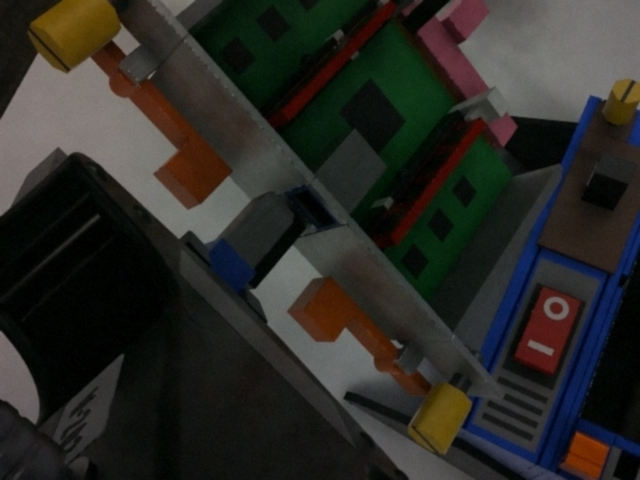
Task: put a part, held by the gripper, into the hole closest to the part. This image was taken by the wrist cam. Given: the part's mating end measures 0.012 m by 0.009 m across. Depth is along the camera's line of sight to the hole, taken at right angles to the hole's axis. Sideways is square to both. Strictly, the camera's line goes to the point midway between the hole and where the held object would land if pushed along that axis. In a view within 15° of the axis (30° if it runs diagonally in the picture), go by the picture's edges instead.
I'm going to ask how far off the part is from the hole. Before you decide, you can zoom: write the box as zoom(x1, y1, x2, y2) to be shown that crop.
zoom(150, 100, 370, 320)
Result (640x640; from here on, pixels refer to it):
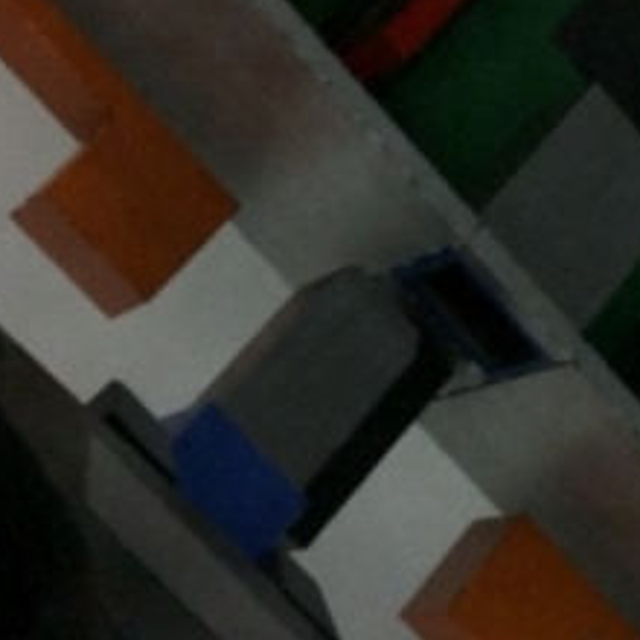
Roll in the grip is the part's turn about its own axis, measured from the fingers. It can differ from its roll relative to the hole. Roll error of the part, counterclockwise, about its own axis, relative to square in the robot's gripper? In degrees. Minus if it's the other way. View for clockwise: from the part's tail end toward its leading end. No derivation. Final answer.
-1.2
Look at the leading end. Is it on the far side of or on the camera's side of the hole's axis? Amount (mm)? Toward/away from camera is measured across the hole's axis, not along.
Camera's side, 4.0 mm
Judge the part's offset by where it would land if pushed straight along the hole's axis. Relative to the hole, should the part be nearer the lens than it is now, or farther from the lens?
Farther
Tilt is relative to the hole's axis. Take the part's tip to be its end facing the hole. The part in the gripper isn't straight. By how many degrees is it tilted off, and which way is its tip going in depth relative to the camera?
2.1°, tip away from the camera
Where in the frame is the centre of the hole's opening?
[471, 318]
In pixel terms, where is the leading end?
[372, 303]
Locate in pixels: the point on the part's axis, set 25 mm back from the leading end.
[222, 472]
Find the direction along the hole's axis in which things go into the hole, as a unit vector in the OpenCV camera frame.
[0.57, -0.69, 0.45]
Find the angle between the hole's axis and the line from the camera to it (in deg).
61.7°
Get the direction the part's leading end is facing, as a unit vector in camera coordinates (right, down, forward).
[0.55, -0.68, 0.48]
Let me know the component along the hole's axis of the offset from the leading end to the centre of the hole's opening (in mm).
8.6 mm
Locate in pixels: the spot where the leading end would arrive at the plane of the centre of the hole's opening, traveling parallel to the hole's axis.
[421, 249]
